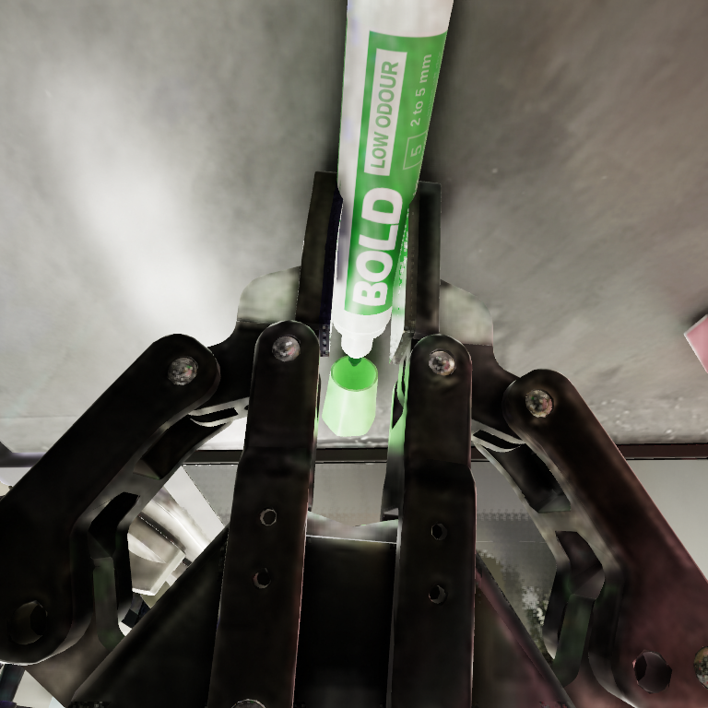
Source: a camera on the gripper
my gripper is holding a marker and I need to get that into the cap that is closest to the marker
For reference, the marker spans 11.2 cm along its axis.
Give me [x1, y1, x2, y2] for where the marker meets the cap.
[280, 310, 410, 440]
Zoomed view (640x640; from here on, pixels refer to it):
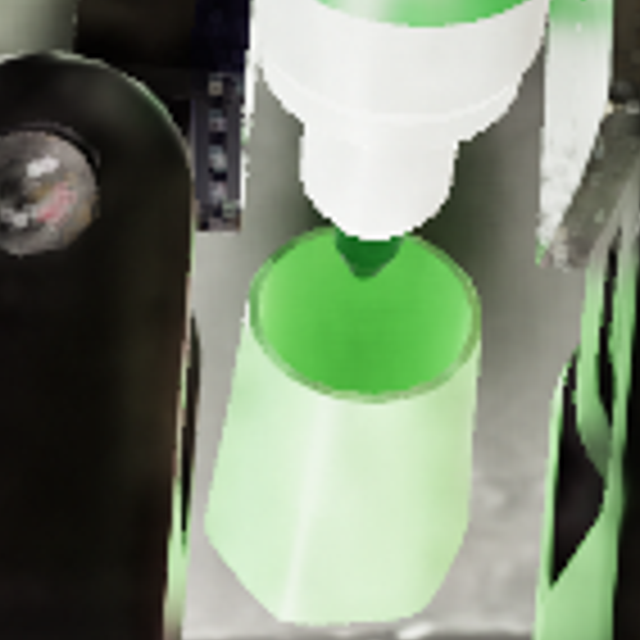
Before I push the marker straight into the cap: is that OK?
Yes. It's lined up and straight, so guide it straight in.
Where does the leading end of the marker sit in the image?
[363, 271]
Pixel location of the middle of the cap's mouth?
[364, 310]
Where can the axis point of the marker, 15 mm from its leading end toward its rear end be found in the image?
[384, 107]
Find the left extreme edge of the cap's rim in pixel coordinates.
[258, 296]
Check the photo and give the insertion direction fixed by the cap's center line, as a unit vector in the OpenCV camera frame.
[-0.08, 0.67, 0.73]
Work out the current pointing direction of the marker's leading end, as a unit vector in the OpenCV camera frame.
[-0.08, 0.67, 0.74]
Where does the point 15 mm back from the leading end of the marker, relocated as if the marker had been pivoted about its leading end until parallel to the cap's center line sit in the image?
[385, 106]
